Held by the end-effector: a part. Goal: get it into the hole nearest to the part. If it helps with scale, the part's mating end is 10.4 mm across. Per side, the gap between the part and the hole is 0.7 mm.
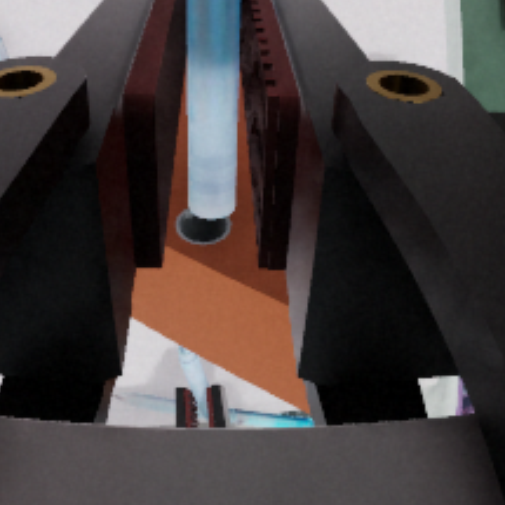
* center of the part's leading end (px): (211, 206)
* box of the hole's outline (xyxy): [179, 207, 227, 241]
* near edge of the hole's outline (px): (203, 242)
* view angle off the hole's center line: 45°
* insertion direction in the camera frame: [-0.02, 0.79, 0.61]
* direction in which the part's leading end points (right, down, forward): [-0.01, 0.90, 0.44]
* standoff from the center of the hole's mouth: 9.5 mm
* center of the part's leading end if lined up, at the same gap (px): (203, 195)
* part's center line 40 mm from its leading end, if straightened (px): (214, 53)
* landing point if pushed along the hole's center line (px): (211, 235)
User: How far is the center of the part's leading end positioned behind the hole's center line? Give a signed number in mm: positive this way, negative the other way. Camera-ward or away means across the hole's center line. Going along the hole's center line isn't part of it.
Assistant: -3.6
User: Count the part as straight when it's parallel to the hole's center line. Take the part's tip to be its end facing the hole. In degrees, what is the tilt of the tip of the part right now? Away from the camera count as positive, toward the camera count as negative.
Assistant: -12°
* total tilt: 12°
